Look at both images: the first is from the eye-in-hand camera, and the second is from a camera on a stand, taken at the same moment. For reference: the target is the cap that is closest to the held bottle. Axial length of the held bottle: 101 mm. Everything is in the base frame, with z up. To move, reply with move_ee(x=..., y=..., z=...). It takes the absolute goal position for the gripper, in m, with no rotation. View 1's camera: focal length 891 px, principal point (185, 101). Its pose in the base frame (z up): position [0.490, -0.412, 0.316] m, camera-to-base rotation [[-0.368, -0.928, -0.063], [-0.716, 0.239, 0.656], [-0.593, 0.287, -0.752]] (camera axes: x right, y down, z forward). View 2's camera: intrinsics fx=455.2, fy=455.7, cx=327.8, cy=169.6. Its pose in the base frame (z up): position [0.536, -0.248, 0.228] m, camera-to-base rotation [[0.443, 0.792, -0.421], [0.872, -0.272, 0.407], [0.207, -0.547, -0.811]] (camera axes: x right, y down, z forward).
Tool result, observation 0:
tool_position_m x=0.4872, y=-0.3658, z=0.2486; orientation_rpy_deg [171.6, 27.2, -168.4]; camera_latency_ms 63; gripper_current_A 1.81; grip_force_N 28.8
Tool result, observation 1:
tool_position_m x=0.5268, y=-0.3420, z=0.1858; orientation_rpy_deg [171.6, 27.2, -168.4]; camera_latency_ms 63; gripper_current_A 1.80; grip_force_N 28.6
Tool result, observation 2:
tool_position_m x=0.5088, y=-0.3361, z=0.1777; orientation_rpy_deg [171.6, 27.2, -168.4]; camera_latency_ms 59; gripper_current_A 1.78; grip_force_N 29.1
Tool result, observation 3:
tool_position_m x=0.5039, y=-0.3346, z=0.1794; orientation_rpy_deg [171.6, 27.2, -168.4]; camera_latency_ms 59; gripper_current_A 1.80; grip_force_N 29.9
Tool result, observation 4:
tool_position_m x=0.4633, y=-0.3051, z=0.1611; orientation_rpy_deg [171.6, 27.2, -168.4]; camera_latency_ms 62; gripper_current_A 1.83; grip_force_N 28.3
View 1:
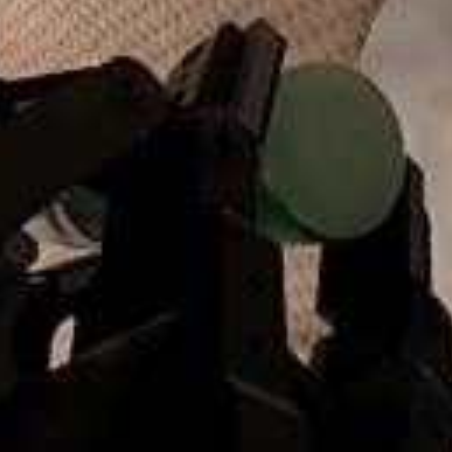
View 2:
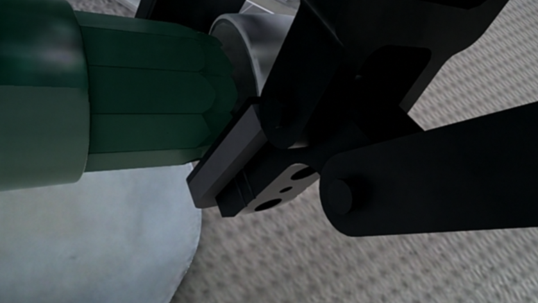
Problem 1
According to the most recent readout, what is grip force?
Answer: 28.3 N

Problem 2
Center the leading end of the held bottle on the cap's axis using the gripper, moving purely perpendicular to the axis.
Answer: move_ee(x=0.4634, y=-0.3051, z=0.1613)

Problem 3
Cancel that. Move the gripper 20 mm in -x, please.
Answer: move_ee(x=0.4433, y=-0.3051, z=0.1611)

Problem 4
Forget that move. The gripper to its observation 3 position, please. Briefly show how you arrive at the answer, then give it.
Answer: Now at x=0.4633, y=-0.3051, z=0.1611
Move by x=0.0406, y=-0.0295, z=0.0183
x: 0.4633 + 0.0406 = 0.5039
y: -0.3051 - 0.0295 = -0.3346
z: 0.1611 + 0.0183 = 0.1794
Answer: move_ee(x=0.5039, y=-0.3346, z=0.1794)
